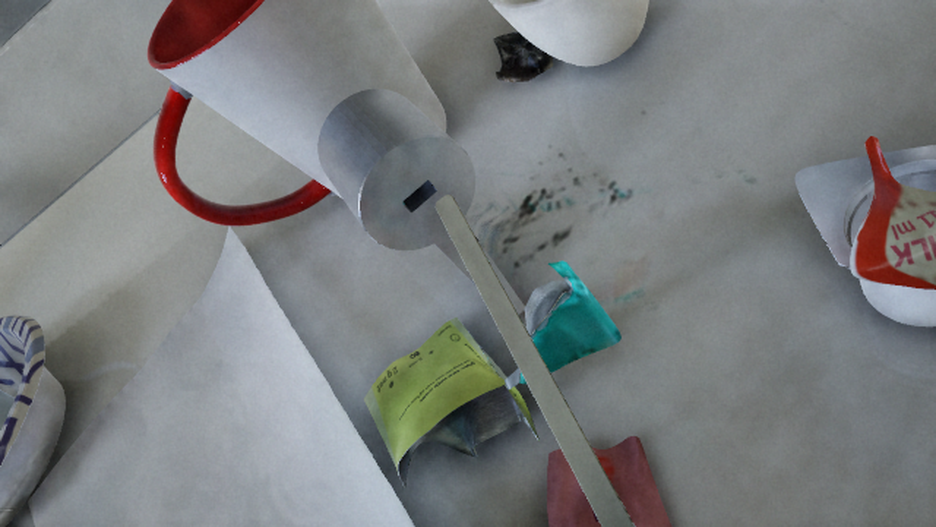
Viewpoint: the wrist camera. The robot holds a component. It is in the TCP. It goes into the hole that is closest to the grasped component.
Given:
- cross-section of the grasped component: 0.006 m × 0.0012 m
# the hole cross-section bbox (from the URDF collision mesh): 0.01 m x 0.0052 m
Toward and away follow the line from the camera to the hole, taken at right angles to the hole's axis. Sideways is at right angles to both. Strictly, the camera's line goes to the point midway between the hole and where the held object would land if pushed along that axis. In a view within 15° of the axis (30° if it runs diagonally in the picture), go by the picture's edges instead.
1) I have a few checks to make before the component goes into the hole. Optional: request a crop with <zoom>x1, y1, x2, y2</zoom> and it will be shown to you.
<zoom>360, 150, 510, 300</zoom>
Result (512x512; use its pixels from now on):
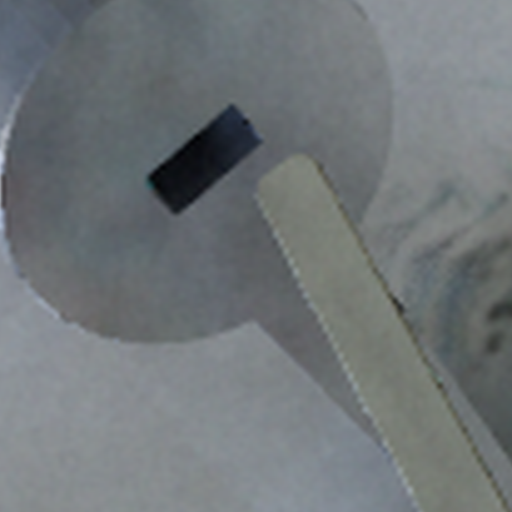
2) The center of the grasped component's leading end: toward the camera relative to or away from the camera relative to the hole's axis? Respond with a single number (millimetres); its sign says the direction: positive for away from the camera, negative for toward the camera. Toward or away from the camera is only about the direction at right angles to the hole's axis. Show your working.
Leading end at (280, 167), hole at (204, 160)
Gap along the axis ≈ 2.7 mm
Pushed straight in, it lands at (266, 153)
Its miss has a component of 37.0 px away from the camera
Scale that way ≈ 9.47 px/mm
Offset = 37.0 / 9.47 = 3.9 mm
Answer: +3.9
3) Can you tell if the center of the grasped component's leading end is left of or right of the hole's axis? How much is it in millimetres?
right, 4.3 mm
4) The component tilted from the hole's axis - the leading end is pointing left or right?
right
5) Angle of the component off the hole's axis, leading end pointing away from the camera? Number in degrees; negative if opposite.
-12
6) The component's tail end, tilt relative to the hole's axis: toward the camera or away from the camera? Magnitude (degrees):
away, 12°
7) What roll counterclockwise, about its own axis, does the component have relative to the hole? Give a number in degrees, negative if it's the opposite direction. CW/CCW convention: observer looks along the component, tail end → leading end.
+3
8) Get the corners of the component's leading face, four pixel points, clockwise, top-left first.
(249, 183), (305, 144), (311, 151), (255, 190)
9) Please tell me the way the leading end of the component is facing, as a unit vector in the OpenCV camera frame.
[-0.39, -0.74, 0.55]
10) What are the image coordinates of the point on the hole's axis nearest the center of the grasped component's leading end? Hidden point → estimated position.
(217, 175)
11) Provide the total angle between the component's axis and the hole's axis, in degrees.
16°
